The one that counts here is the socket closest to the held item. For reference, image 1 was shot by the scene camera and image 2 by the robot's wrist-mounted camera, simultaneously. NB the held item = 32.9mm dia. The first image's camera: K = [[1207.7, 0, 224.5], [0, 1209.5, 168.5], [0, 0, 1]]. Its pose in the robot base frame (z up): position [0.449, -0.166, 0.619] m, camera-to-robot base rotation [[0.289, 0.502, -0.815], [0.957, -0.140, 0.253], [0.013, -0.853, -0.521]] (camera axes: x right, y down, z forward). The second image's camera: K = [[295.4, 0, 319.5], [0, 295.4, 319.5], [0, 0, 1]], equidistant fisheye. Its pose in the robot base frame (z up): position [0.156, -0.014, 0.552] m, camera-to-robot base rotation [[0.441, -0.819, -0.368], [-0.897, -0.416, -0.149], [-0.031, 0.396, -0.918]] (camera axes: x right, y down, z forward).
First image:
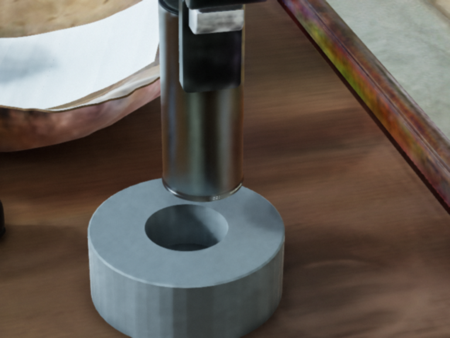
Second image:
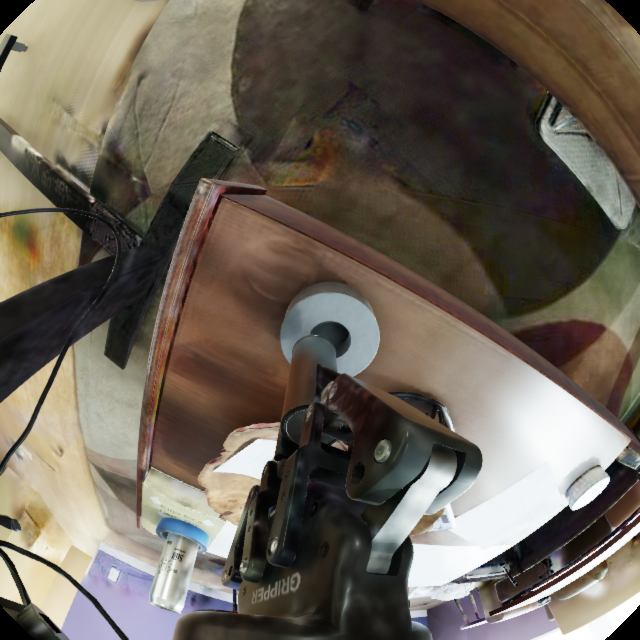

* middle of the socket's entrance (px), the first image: [186, 227]
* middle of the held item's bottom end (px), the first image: [202, 179]
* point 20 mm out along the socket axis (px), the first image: [186, 184]
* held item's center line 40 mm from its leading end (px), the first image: [202, 92]
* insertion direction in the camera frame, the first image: [-0.01, 0.85, 0.52]
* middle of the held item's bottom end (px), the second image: [314, 354]
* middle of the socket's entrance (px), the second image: [329, 340]
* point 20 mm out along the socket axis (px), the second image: [329, 353]
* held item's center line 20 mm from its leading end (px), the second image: [313, 368]
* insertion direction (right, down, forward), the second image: [0.03, -0.40, 0.92]
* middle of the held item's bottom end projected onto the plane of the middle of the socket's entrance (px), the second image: [315, 343]
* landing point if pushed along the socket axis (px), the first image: [202, 213]

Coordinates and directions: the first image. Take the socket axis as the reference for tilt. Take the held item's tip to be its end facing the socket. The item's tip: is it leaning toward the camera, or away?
away

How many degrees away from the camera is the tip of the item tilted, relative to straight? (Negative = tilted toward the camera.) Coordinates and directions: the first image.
2°

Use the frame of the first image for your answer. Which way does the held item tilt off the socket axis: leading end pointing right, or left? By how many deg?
right, 1°

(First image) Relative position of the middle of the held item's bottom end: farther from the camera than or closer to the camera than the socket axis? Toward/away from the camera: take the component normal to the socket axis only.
farther

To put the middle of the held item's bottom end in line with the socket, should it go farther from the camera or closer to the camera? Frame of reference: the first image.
closer

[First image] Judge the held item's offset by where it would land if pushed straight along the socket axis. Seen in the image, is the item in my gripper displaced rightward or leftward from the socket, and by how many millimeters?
Rightward, 6.6 mm

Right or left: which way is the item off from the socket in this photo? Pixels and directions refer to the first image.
It's off to the right.
